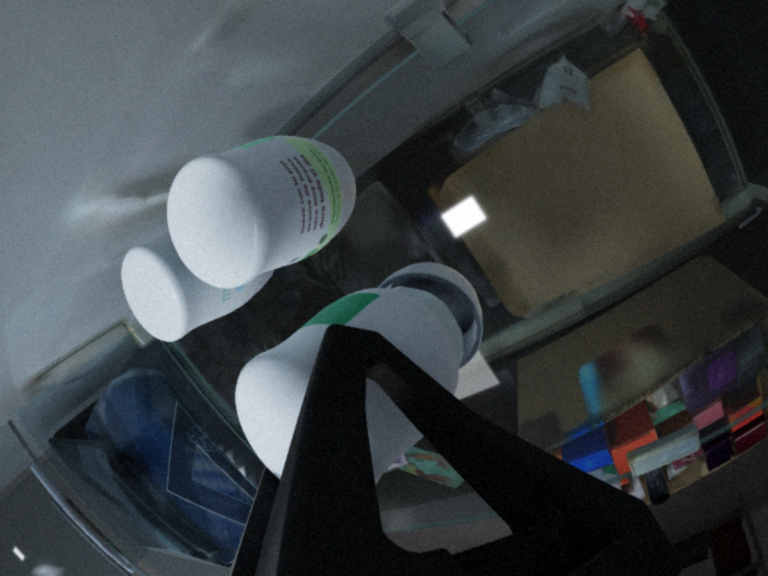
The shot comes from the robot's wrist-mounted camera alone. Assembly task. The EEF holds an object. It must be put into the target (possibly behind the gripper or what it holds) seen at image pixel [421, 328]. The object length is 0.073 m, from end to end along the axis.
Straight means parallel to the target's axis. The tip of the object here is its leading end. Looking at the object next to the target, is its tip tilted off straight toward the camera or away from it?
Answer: Its tip is tilted off away from the camera.
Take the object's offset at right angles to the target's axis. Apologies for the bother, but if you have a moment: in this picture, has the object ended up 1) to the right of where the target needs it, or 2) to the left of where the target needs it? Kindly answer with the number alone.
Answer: 2
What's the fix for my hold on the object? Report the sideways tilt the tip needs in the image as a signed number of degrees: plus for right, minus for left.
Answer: -12°
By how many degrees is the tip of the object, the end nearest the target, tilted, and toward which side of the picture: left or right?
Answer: 12° to the right
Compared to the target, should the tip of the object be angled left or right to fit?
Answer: Left.
